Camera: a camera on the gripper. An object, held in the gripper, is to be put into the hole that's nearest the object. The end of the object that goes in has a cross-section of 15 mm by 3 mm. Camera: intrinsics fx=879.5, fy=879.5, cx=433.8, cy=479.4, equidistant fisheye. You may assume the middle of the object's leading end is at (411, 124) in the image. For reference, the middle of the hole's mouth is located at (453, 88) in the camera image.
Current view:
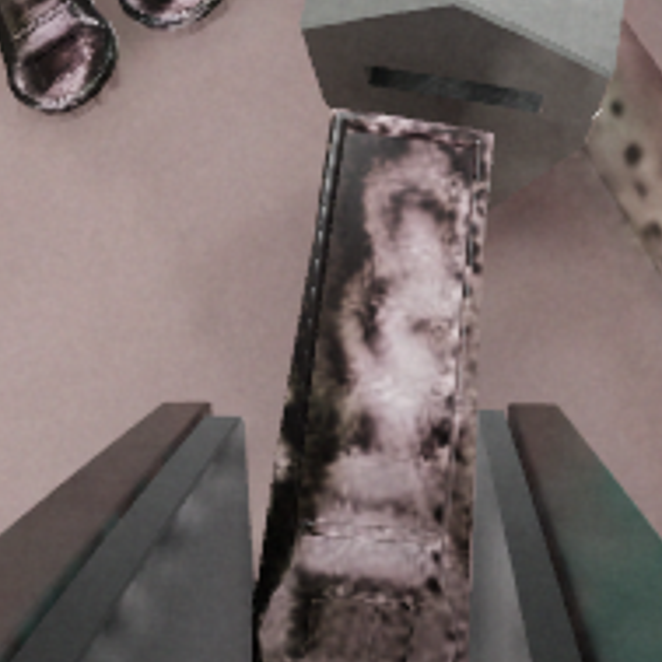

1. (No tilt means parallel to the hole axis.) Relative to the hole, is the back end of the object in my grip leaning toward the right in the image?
Yes
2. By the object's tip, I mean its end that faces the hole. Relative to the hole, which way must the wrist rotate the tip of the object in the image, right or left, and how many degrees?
Right, 5 degrees
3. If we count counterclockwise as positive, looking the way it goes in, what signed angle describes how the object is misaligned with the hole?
-12°
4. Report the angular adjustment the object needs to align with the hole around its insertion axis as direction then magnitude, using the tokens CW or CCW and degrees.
CCW 12
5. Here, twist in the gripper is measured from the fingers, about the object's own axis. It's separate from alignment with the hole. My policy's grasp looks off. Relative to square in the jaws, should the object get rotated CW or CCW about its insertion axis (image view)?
CCW
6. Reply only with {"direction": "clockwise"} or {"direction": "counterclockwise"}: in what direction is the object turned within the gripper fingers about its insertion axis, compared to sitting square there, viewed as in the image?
{"direction": "clockwise"}
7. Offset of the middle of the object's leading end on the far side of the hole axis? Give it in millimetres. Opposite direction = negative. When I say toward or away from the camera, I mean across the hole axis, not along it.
-0.6
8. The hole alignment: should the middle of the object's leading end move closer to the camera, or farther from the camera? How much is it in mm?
0.6 mm farther
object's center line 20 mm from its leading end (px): (388, 339)
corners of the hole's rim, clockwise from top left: (364, 64), (543, 94), (539, 113), (368, 85)
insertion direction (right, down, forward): [0.19, -0.98, 0.00]
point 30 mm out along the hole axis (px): (389, 404)
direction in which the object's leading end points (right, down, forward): [0.10, -1.00, -0.01]
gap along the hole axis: 4.7 mm
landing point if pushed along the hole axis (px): (421, 79)
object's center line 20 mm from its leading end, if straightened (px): (367, 336)
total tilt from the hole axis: 5 deg
